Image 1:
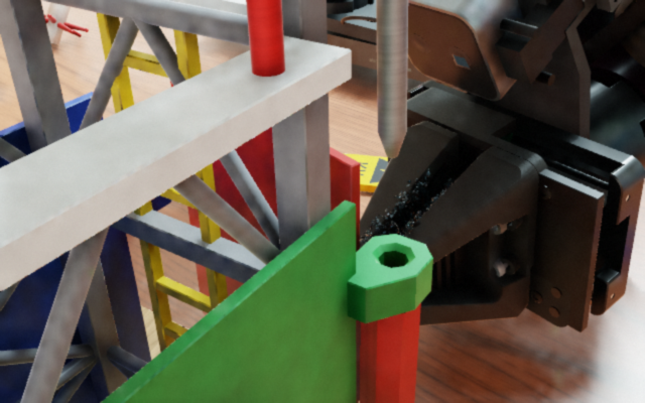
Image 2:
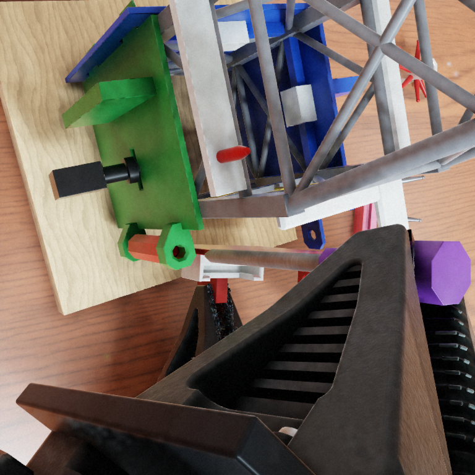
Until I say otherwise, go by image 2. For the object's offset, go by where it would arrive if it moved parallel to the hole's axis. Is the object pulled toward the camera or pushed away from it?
pushed
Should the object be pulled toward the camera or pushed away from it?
pulled
